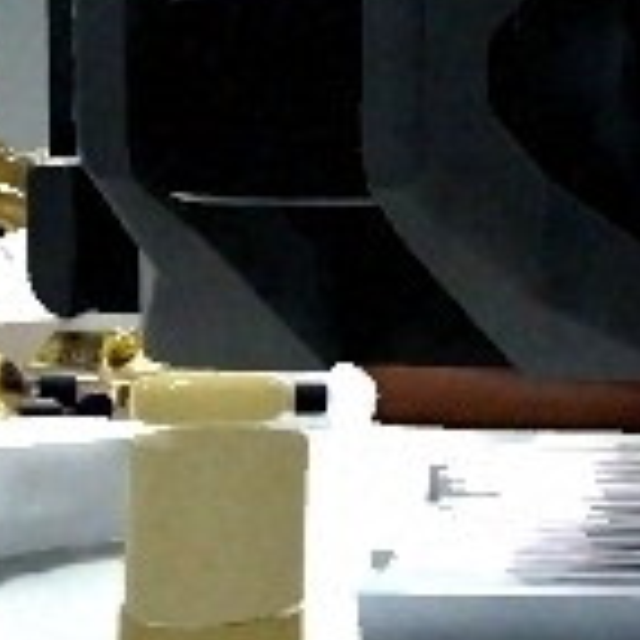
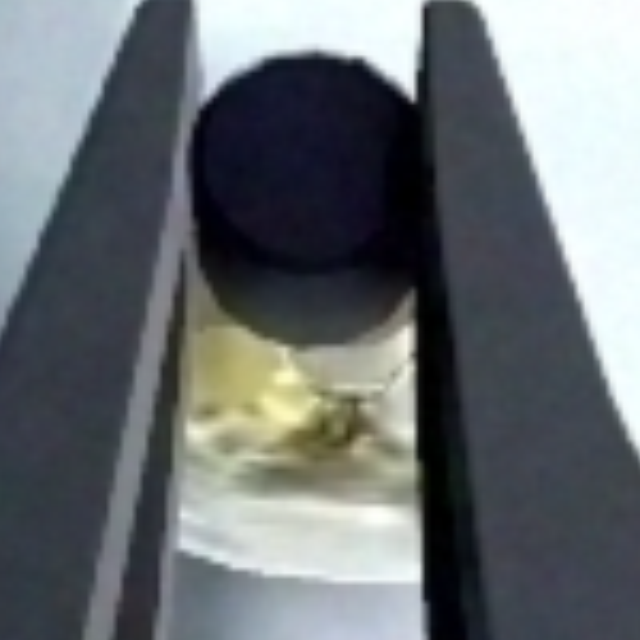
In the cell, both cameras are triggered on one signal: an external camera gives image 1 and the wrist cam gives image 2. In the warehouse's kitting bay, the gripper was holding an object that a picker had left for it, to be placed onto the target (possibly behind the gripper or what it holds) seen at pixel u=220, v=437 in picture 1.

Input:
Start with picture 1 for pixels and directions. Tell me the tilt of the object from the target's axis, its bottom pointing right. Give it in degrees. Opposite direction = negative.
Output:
1.3

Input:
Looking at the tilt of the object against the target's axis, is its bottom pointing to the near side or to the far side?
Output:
far side

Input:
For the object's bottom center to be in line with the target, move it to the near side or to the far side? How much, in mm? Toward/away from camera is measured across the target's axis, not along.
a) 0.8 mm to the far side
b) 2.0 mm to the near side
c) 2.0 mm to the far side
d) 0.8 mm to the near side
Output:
b

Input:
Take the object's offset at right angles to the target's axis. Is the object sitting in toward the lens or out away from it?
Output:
out
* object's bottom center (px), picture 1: x=282, y=199
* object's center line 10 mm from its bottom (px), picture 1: x=283, y=55
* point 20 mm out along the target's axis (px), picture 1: x=229, y=143
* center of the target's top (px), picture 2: x=351, y=269
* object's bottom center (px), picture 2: x=310, y=239
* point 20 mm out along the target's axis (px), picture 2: x=355, y=179
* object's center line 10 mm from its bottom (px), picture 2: x=310, y=178
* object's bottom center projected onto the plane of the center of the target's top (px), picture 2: x=311, y=308
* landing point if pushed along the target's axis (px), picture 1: x=274, y=432

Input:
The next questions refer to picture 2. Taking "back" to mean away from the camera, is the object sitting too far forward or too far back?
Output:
too far forward

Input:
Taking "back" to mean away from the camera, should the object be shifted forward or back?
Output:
back
